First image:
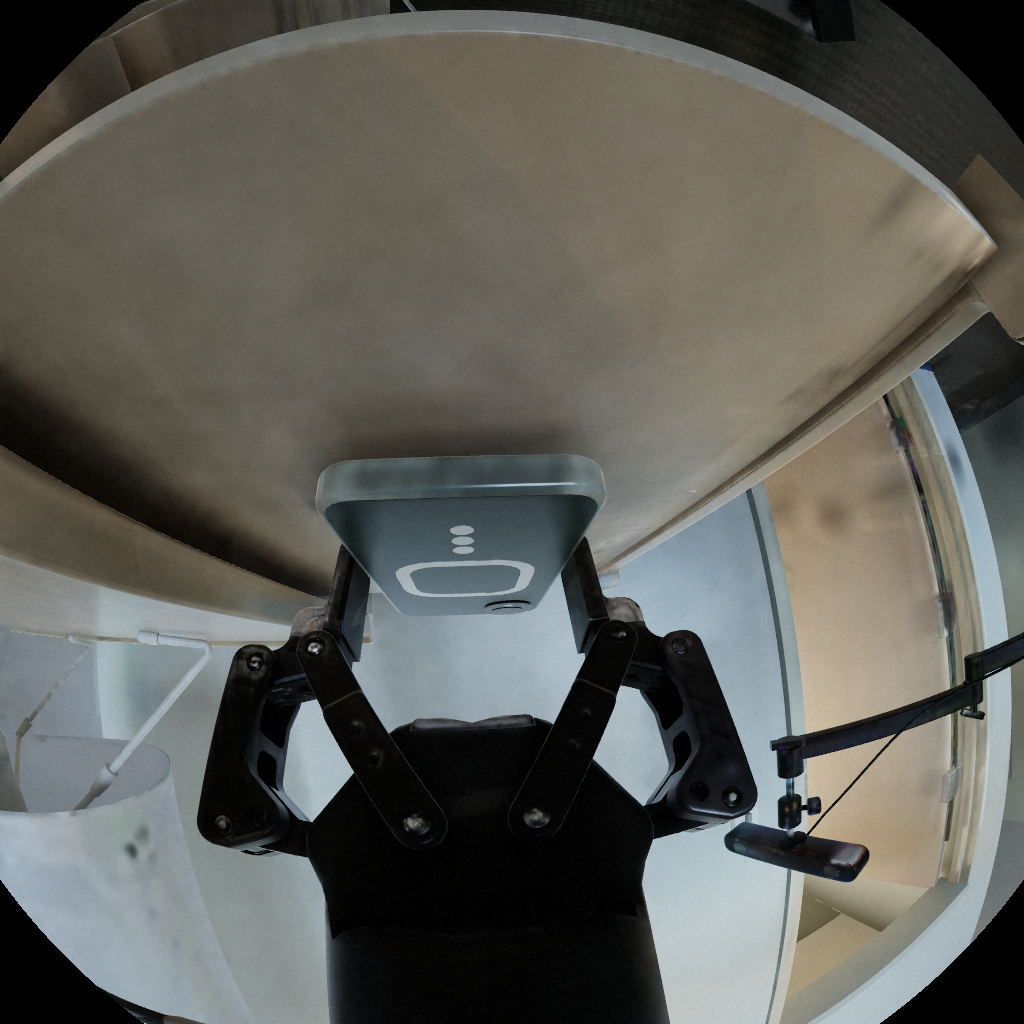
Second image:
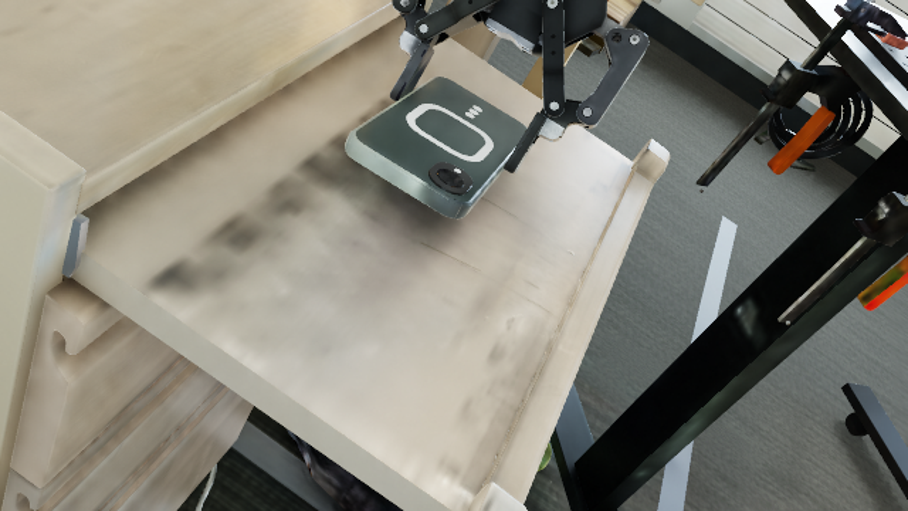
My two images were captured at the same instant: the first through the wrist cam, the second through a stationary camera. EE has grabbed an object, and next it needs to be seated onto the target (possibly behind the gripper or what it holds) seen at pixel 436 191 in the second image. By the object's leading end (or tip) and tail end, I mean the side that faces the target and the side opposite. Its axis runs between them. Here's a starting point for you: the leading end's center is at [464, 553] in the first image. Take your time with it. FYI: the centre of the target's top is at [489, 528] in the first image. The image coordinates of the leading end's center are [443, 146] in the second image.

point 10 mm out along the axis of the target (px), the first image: [491, 550]
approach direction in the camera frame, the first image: [-0.12, -0.95, 0.29]
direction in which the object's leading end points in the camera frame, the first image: [-0.07, -0.91, 0.41]
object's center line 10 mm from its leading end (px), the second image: [451, 132]
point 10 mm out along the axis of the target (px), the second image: [443, 179]
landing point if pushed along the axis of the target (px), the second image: [433, 165]
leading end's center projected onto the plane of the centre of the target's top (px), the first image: [461, 516]
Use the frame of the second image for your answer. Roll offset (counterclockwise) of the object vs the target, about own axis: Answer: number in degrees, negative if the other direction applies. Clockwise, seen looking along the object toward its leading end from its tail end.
0
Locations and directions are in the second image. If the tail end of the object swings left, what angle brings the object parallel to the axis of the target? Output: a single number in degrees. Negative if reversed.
-3
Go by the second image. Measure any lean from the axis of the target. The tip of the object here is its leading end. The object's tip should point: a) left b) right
a
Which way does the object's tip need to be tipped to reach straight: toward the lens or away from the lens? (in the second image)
Away from the lens, by 7°.
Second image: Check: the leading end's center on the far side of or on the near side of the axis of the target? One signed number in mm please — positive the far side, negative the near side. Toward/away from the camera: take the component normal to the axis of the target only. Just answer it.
22.3
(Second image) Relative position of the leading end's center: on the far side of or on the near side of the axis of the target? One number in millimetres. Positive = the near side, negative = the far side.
-22.3
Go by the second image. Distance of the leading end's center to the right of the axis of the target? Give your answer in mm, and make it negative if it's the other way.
-9.4
